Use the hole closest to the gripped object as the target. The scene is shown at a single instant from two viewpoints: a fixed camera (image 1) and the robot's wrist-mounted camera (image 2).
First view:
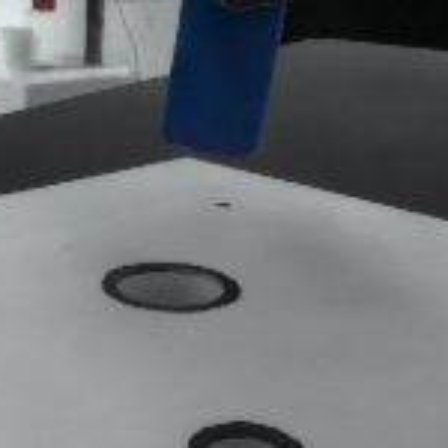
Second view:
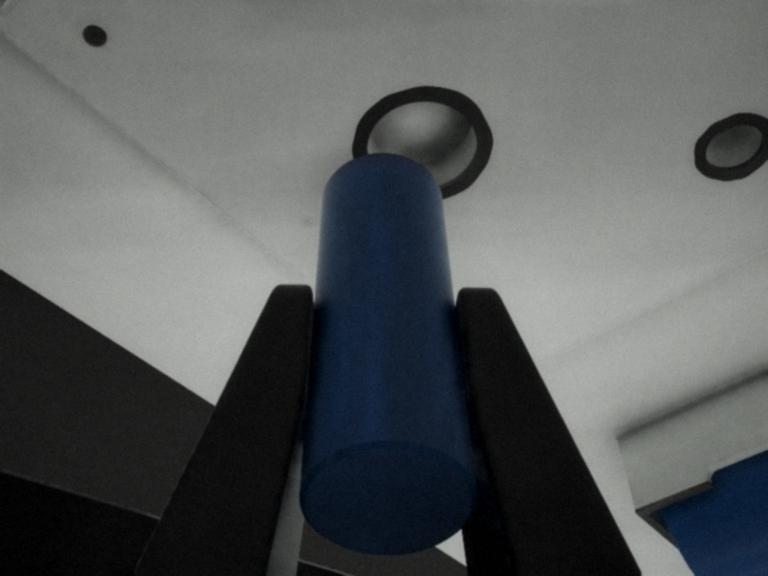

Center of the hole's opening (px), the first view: (170, 285)
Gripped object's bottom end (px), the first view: (209, 145)
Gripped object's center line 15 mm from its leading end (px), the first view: (226, 52)
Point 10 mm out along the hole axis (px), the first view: (174, 225)
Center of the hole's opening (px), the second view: (422, 148)
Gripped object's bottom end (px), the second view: (382, 203)
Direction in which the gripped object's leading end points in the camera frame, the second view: [-0.01, -0.62, 0.79]
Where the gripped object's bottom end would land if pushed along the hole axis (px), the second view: (379, 115)
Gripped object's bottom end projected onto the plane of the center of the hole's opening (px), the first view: (200, 270)
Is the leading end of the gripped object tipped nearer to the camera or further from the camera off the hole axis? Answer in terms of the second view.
Further
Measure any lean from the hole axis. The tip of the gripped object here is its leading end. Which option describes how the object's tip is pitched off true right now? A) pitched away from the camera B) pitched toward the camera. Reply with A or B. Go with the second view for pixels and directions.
A
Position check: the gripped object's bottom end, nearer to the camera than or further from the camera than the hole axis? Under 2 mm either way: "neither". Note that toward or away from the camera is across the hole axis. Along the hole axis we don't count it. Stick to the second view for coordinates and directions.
Nearer
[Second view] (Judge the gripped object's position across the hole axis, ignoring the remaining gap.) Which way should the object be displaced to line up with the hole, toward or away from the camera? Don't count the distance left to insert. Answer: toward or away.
away
